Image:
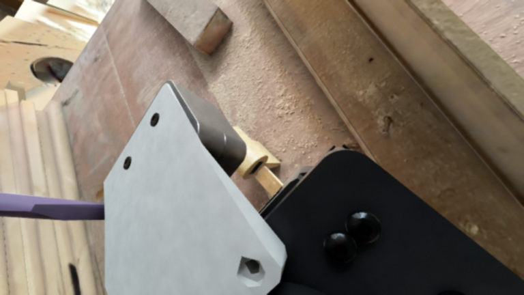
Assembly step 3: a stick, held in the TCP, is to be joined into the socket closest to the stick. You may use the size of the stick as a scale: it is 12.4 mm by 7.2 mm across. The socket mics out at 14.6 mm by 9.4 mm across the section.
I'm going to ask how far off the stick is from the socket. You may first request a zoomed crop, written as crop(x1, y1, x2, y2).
crop(220, 130, 320, 230)
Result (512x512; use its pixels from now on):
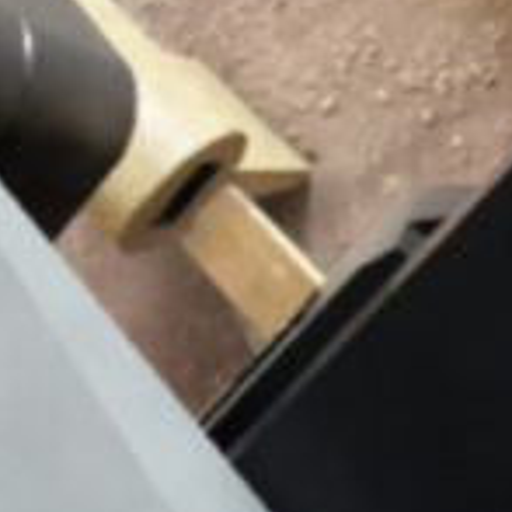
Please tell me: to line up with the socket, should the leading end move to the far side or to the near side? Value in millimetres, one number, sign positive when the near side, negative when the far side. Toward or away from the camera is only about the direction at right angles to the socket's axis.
-1.8
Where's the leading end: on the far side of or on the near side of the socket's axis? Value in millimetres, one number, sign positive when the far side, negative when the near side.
-1.8
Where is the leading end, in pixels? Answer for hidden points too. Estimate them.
[204, 211]
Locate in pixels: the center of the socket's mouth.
[186, 194]
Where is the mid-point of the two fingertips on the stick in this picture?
[457, 458]
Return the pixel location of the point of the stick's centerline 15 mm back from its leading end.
[268, 278]
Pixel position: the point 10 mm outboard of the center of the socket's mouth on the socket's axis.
[227, 237]
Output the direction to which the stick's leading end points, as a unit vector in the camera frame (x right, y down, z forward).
[-0.67, -0.66, 0.34]
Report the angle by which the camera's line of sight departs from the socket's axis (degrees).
73.7
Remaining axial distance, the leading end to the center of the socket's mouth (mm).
4.6 mm
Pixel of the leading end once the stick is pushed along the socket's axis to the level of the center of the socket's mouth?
[185, 191]
